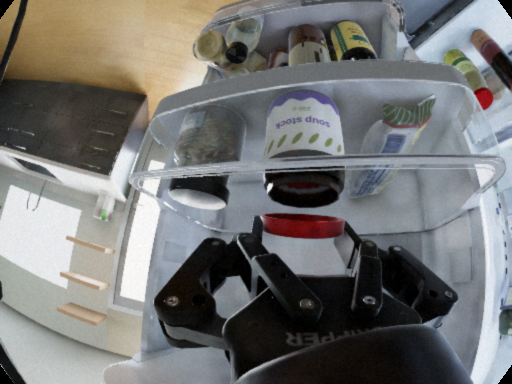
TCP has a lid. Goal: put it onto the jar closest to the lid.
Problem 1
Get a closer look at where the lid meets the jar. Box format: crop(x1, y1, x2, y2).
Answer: crop(230, 140, 380, 290)
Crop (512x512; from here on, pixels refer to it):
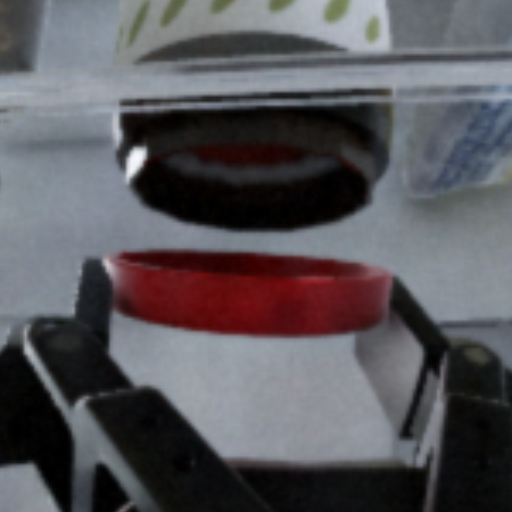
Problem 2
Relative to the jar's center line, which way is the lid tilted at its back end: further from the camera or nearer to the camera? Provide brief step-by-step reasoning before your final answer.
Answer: If it were straight, the lid would be seen about 75° from end-on
It's seen about 95° from end-on
Its back end leans 95 - 75 = 20° further from the camera, so its leading end points nearer to the camera
Final answer: Further
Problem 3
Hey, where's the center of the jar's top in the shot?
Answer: (251, 195)
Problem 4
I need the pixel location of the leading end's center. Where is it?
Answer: (248, 262)
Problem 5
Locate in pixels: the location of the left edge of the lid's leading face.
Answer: (107, 253)
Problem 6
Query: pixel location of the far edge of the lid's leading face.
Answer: (249, 252)
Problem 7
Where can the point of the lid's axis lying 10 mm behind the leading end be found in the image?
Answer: (245, 307)
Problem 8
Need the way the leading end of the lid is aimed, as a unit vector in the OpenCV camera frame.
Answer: [0.05, -1.00, 0.02]
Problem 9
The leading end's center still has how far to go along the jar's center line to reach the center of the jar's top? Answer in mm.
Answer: 15.8 mm
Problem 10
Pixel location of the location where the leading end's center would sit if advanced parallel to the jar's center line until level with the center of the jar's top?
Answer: (251, 196)
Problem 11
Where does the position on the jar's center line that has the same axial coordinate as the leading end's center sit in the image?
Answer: (248, 261)
